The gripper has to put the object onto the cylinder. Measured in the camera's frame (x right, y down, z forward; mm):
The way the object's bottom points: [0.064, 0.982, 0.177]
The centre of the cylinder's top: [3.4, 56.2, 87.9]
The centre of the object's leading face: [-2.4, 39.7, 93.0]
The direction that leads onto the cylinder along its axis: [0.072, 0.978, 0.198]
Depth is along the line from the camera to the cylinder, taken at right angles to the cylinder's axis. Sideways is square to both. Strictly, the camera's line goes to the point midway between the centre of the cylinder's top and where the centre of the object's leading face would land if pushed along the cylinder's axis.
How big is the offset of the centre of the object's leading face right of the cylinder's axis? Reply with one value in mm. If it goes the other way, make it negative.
-4.3

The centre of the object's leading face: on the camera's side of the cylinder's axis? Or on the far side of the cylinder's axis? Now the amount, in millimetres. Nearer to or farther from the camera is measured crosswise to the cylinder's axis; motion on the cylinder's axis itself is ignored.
8.4 mm to the far side

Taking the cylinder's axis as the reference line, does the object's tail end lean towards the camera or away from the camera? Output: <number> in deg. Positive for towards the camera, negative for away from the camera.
-1.2

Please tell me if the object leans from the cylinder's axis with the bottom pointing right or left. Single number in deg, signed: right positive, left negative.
-0.5
